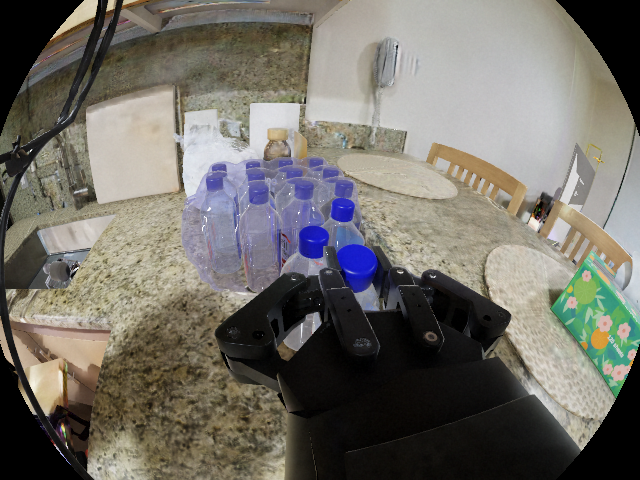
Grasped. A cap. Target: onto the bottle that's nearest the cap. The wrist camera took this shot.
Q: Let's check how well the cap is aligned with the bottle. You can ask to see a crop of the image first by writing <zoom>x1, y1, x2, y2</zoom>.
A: <zoom>300, 210, 400, 310</zoom>
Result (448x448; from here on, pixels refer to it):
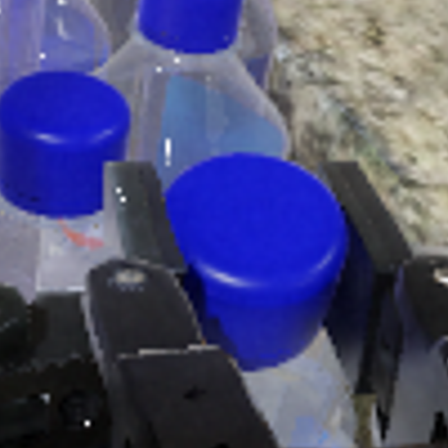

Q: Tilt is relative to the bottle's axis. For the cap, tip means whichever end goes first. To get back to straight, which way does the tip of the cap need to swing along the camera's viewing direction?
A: Toward the camera

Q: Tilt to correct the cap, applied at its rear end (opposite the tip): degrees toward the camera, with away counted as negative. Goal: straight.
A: -11°
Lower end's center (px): (237, 296)
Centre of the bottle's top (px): (290, 336)
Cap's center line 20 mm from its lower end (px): (255, 215)
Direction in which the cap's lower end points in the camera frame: [-0.03, 0.71, 0.71]
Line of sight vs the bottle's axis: 47°
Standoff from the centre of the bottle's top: 7.4 mm
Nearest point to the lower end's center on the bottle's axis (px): (300, 304)
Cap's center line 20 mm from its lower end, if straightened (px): (260, 198)
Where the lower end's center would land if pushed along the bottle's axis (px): (229, 328)
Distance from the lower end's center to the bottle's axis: 10.4 mm
